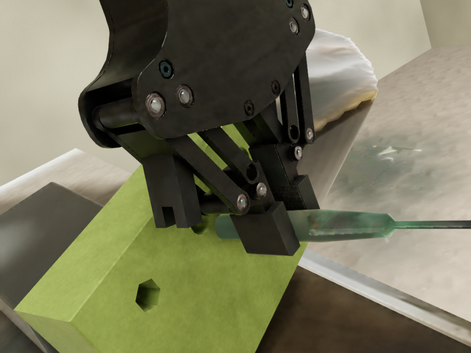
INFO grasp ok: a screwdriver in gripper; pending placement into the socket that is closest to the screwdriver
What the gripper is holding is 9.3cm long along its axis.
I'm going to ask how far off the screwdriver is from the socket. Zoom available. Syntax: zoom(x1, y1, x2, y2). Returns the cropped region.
zoom(140, 180, 240, 280)
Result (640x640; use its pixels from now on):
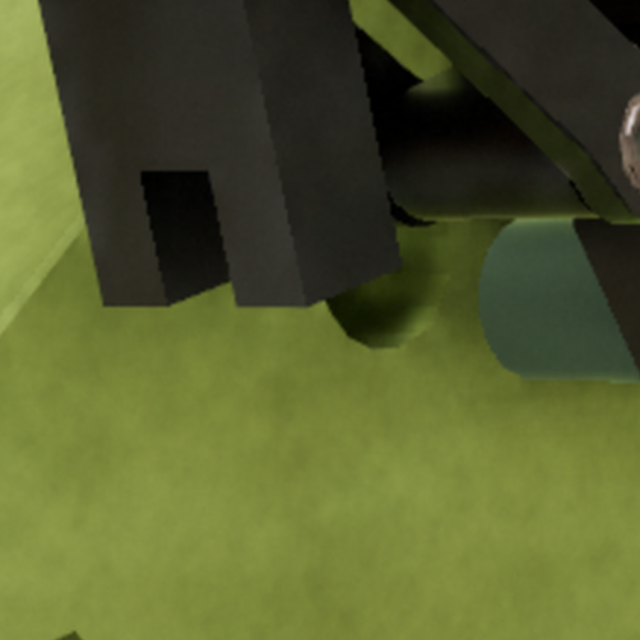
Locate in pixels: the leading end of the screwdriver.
[521, 297]
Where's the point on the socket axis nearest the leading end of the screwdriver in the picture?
[461, 253]
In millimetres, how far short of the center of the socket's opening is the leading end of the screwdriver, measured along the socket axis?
6 mm
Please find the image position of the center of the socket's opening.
[385, 254]
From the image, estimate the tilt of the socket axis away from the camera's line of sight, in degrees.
46 deg
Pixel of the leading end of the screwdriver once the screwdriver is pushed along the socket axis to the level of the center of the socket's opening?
[444, 297]
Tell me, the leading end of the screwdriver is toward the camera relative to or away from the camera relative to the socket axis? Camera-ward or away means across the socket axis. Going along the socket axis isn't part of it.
away
